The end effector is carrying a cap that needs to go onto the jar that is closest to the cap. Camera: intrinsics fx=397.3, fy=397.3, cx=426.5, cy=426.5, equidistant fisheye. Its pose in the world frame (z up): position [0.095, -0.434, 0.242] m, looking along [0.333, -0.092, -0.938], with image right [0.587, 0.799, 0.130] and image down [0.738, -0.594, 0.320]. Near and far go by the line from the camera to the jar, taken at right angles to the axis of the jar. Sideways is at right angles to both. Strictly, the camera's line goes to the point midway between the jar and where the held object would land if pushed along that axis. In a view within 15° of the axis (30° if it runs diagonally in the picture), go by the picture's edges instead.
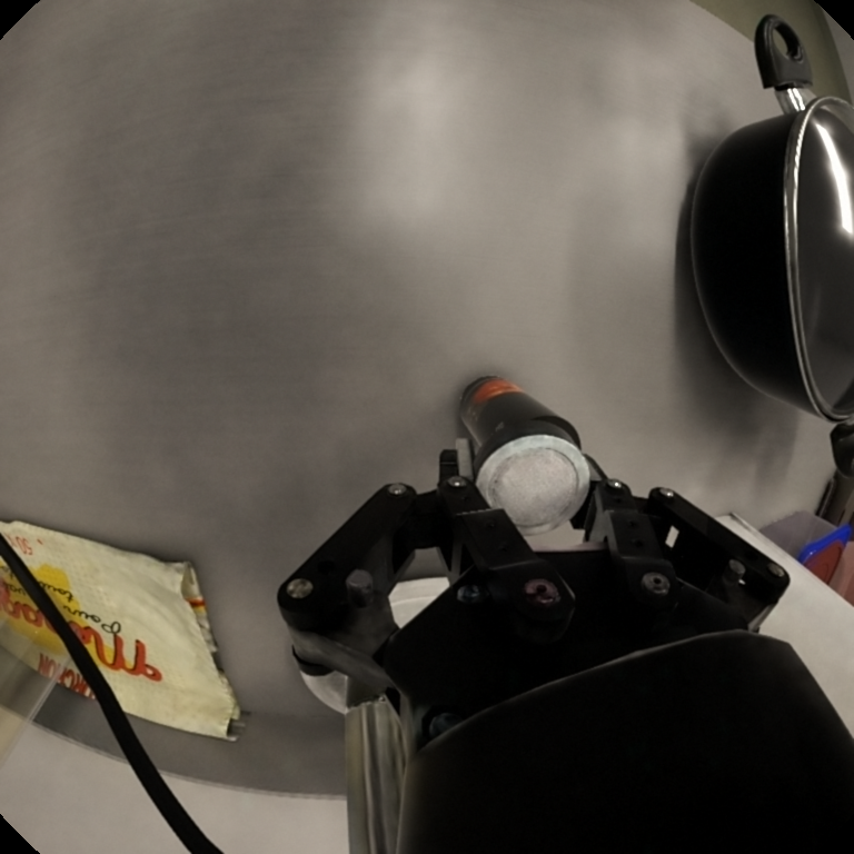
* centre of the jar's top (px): x=542, y=458
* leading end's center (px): x=526, y=471
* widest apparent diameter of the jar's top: 88 px
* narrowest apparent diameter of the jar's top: 73 px
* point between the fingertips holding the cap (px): x=511, y=459
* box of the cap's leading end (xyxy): [472, 420, 579, 516]
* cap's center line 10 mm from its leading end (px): x=532, y=486
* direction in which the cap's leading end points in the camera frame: [0.03, -0.40, 0.92]
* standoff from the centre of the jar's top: 29.4 mm
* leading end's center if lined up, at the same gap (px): x=571, y=487
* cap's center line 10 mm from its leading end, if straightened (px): x=537, y=483
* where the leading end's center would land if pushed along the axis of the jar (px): x=502, y=442
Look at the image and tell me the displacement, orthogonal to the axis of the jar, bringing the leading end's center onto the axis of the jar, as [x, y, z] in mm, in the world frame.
[18.6, 10.9, 0.0]
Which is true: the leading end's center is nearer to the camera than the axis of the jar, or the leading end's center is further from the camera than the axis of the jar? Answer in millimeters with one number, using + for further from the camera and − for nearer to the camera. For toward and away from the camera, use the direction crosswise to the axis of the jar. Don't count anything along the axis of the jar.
-19.9
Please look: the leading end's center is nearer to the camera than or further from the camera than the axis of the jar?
nearer
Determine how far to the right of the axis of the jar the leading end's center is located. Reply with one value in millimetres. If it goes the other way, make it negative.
-8.3
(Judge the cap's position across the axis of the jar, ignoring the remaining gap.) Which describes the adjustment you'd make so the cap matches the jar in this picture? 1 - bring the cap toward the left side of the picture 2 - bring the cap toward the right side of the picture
2
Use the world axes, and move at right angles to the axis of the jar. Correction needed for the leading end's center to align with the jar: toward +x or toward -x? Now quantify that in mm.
+x, 18.6 mm
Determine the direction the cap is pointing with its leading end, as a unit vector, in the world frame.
[0.03, 0.18, -0.98]
